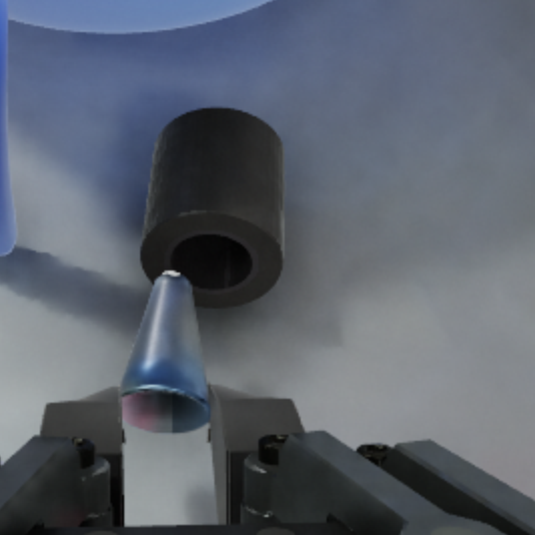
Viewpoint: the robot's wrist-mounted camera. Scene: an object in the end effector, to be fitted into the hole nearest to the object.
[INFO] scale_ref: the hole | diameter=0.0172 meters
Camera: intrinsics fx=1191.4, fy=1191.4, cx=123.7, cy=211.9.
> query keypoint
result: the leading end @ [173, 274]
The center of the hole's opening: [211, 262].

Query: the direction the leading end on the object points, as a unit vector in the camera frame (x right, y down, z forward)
[0.09, -0.80, 0.59]

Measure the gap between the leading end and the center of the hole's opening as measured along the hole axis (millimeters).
10.5

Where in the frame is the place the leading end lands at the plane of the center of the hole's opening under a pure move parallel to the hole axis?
[177, 236]

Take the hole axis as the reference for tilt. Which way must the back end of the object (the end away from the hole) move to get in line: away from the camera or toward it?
Toward it

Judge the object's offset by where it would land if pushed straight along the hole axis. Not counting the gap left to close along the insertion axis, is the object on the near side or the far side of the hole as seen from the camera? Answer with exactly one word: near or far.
near

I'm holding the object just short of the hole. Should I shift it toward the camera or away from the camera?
I should shift it away from the camera.
